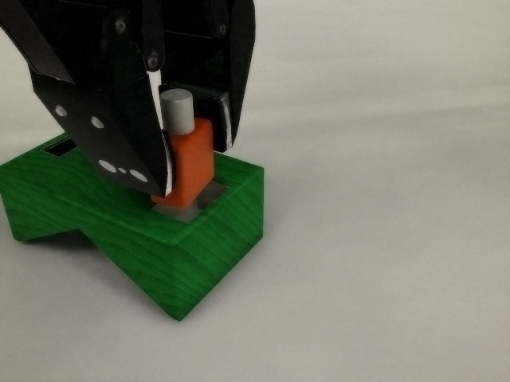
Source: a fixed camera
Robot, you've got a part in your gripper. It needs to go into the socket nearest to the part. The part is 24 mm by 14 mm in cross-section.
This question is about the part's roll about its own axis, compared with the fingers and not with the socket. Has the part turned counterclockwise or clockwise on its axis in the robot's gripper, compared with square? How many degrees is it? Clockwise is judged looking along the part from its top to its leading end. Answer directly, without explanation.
Counterclockwise, 10°
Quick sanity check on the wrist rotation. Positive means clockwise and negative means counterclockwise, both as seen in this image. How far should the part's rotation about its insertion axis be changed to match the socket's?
10°
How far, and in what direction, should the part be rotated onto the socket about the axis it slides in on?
10 degrees clockwise
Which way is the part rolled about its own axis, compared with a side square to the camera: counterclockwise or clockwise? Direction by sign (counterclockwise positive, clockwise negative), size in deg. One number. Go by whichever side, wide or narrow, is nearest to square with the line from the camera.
-30
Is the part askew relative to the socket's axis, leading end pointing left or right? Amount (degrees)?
0°
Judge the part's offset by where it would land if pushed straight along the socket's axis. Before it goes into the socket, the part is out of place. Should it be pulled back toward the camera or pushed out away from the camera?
Pushed out
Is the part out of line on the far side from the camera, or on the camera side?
On the camera side, 2.5 mm.
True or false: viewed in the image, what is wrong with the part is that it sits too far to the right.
False
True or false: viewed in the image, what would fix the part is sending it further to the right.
True
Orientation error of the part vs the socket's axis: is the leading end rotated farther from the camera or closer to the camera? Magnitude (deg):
0°
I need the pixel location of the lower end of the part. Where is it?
(183, 190)
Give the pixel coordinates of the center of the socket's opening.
(191, 196)
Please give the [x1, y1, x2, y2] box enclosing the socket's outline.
[148, 172, 231, 222]
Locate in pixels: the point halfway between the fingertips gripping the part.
(170, 161)
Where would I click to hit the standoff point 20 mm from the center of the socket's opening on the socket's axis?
(187, 146)
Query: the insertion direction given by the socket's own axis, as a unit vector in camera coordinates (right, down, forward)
[-0.01, 0.83, 0.55]
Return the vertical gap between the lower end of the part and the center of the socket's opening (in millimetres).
4.1 mm
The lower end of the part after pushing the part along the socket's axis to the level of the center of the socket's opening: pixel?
(184, 200)
